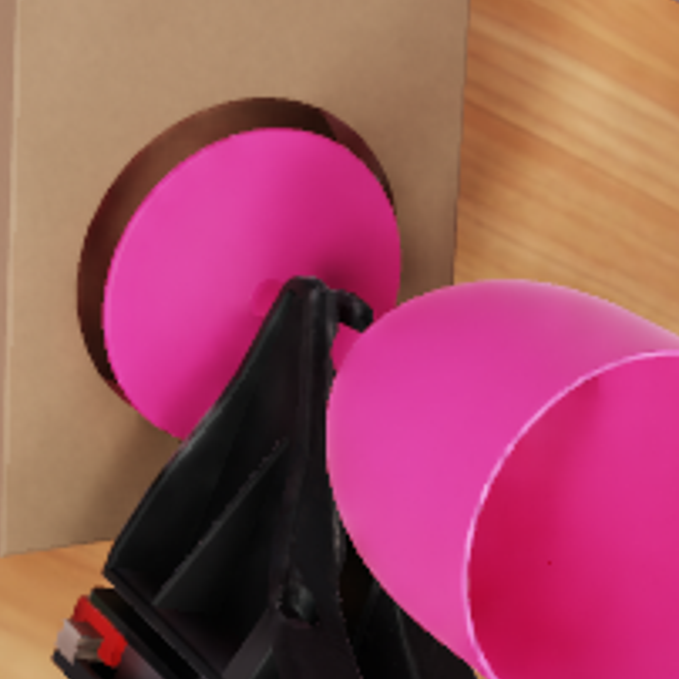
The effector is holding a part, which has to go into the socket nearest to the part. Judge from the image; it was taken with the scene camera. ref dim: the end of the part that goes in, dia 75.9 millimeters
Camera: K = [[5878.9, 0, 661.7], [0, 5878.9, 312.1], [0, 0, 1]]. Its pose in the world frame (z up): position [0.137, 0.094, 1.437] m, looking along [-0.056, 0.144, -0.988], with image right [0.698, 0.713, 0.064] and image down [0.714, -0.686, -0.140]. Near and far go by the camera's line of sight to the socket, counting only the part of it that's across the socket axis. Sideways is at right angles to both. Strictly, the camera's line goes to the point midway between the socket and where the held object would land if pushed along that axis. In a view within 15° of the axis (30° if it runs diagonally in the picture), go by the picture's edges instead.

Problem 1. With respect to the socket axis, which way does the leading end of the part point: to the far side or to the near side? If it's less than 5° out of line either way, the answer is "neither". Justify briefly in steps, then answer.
Leading end at (251, 287)
50 mm back along its center line: (359, 358)
If it were straight, that would be at (349, 366)
The difference has a component of 2.9 px to the far side
At about 3.74 px/mm, that's 2.9 / 3.74 = 0.8 mm
Its rear end leans asin(0.8 / 50) = 1° that way, so its leading end points to the near side
Answer: neither

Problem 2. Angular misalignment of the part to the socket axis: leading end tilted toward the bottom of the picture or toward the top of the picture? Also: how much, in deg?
3° down

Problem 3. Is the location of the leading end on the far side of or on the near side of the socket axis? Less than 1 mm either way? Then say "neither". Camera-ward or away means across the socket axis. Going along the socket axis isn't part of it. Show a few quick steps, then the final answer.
Leading end at (251, 287), socket at (239, 265)
Gap along the axis ≈ 4.5 mm
Pushed straight in, it lands at (242, 280)
Its miss has a component of 12.0 px to the far side
Scale that way ≈ 3.69 px/mm
Offset = 12.0 / 3.69 = 3.3 mm
Answer: Far side

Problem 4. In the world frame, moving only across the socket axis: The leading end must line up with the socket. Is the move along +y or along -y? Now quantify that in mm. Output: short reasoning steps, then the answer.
Move toward the bottom of the picture ≈ -2.1 mm, along [0.12, -0.99, -0.11]
Move to the far side ≈ -3.3 mm, along [0.76, 0.16, -0.63]
y: -2.1 × -0.99 + -3.3 × 0.16 = 1.6 mm
Answer: 1.6 mm +y

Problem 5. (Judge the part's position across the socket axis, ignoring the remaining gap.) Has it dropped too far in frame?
Yes

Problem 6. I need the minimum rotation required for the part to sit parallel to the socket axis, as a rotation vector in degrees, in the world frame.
[3, 0, -2]

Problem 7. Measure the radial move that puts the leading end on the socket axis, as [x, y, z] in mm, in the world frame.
[-2.7, 1.6, 2.3]

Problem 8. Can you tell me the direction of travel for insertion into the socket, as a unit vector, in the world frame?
[-0.64, 0.01, -0.77]

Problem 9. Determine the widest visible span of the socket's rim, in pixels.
355

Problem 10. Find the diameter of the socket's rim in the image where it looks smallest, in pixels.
295

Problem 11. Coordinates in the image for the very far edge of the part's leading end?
(357, 372)

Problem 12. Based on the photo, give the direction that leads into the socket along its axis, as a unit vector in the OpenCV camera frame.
[-0.49, -0.35, 0.80]

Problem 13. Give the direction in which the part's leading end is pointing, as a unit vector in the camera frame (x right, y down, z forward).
[-0.53, -0.31, 0.79]
